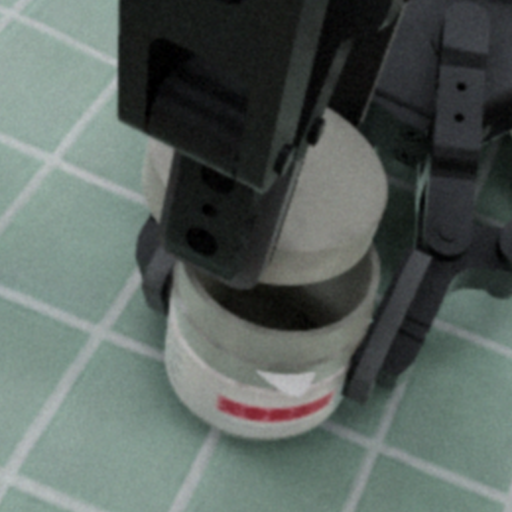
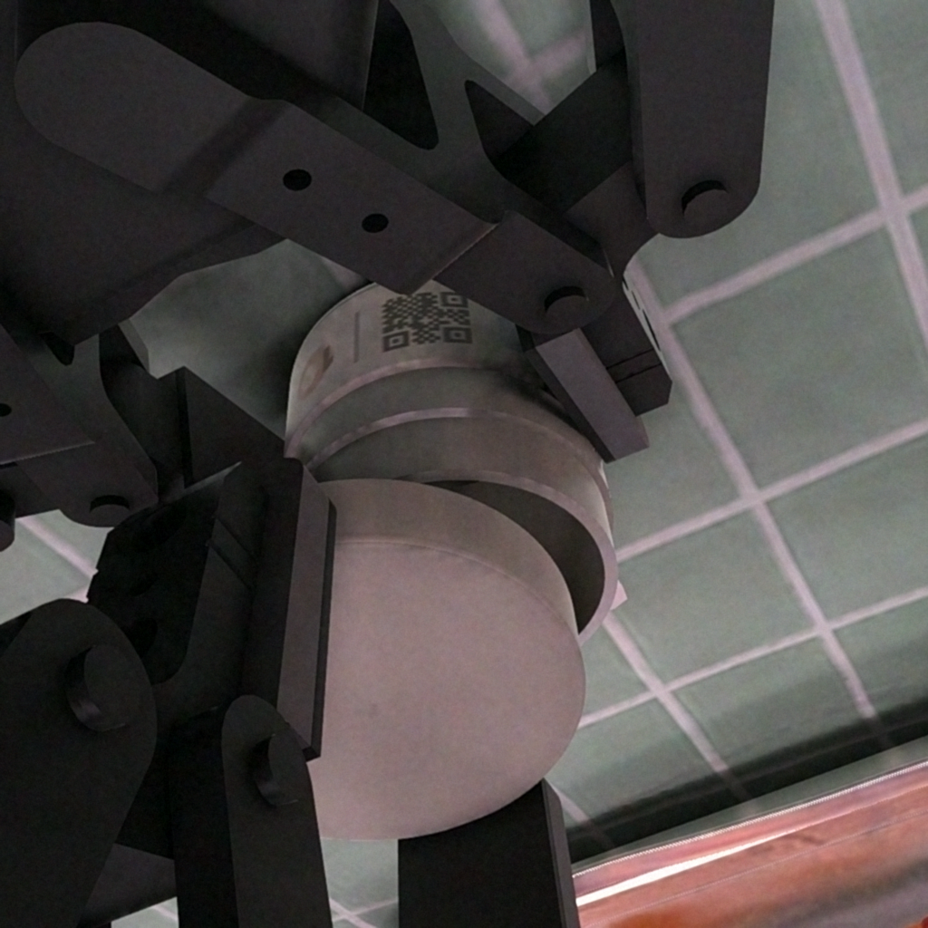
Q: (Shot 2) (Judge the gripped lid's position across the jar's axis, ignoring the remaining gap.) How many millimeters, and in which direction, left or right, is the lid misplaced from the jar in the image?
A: 11.0 mm, left
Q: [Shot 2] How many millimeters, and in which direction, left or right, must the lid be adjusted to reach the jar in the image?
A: 11.0 mm, right
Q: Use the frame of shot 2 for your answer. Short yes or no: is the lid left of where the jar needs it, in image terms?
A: Yes
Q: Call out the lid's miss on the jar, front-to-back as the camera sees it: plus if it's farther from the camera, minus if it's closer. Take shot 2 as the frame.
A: -0.9 mm
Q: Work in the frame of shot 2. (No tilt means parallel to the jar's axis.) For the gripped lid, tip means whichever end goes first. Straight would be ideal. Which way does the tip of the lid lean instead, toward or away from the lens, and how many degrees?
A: Away from the lens, 7°
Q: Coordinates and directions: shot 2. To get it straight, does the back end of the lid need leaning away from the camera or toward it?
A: Away from the camera
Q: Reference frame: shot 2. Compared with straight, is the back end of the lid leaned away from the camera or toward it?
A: Toward the camera
